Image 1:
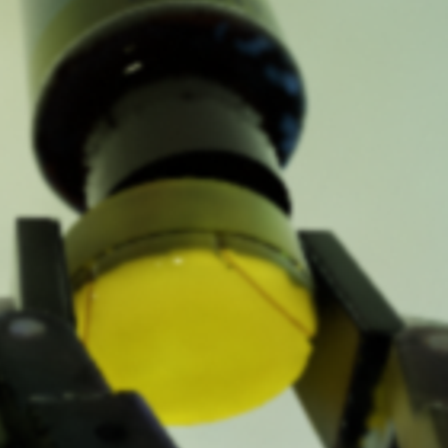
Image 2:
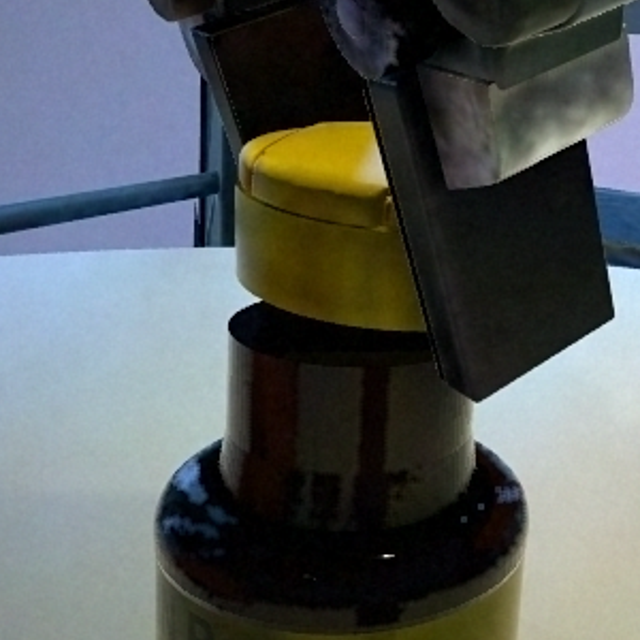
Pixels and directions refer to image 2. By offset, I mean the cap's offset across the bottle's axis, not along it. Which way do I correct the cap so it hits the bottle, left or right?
left

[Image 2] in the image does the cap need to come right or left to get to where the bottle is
left

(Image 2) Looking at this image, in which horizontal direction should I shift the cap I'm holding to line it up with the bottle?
To the left.

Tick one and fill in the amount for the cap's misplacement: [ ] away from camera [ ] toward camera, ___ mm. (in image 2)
Toward camera, 1.1 mm

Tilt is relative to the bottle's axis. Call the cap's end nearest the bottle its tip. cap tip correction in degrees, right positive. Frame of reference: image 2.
2

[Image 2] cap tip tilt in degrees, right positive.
-2

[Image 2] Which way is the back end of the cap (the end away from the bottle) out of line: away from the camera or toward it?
Toward it

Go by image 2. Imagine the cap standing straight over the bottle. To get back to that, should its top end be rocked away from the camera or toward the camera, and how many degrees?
Away from the camera, 3 degrees.
